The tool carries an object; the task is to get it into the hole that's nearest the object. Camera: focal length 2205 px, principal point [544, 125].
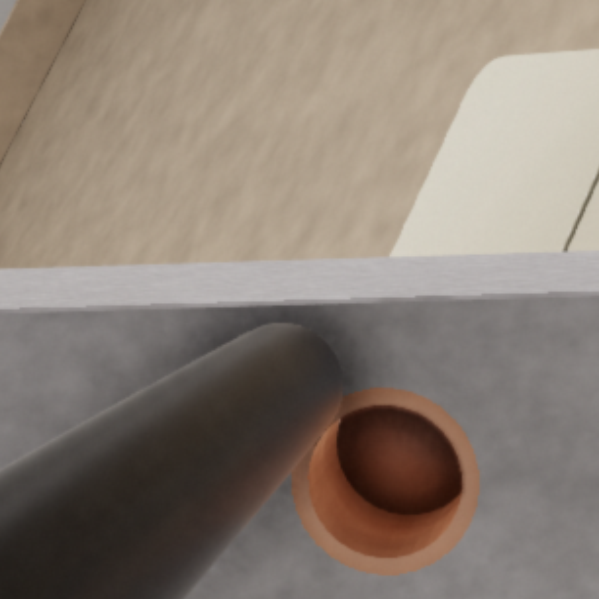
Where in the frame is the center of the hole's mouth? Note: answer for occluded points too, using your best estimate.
[385, 481]

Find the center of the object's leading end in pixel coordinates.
[286, 380]

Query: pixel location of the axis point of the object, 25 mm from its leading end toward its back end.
[204, 448]

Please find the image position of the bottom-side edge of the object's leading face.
[286, 441]

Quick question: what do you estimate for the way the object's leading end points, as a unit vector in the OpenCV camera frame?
[0.09, -0.06, 0.99]

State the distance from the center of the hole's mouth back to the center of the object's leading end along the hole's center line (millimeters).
1.5 mm

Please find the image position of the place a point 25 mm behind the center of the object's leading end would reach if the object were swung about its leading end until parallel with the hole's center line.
[213, 454]

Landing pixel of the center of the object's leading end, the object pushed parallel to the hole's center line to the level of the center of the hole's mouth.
[290, 377]

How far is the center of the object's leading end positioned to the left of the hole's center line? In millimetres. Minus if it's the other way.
7.2

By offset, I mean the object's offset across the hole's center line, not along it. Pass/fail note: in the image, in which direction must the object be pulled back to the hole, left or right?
Right

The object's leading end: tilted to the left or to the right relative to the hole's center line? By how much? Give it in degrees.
right, 1°

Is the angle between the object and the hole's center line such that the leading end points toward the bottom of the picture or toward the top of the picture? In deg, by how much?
down, 1°

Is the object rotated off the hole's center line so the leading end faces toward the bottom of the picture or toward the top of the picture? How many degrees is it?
down, 1°

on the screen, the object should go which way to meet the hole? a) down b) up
a

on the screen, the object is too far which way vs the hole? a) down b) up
b
